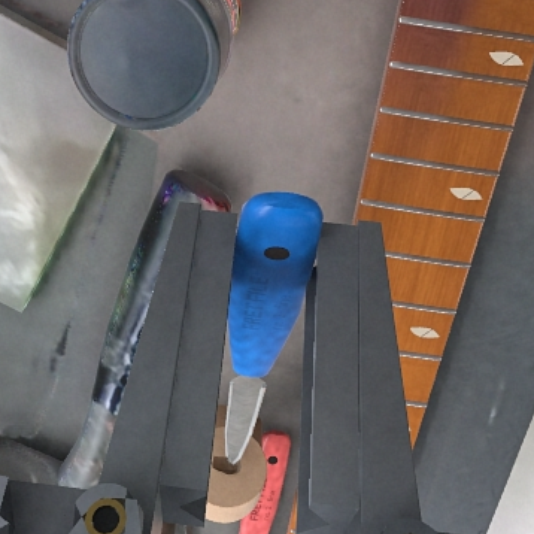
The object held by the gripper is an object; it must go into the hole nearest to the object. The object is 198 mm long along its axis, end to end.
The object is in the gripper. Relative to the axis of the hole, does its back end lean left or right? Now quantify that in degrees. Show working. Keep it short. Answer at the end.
Leading end at x=232, y=462
50 mm back along its center line: x=239, y=428
If it were straight, that would be at x=241, y=416
The difference has a component of 0.2 px left
At about 2.82 px/mm, that's 0.2 / 2.82 = 0.1 mm
Its back end leans asin(0.1 / 50) = 0° that way
Answer: 0°
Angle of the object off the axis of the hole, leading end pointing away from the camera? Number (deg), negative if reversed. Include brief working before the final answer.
If it were straight, the object would be seen about 19° from end-on
It's seen about 14° from end-on
Its back end leans 19 - 14 = 5° toward the camera, so its leading end points away from the camera
Answer: 5
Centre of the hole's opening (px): x=226, y=465
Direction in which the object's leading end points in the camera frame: [-0.02, 0.52, 0.85]
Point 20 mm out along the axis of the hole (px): x=229, y=449
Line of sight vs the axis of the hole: 18°
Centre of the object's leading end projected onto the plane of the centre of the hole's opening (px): x=231, y=466
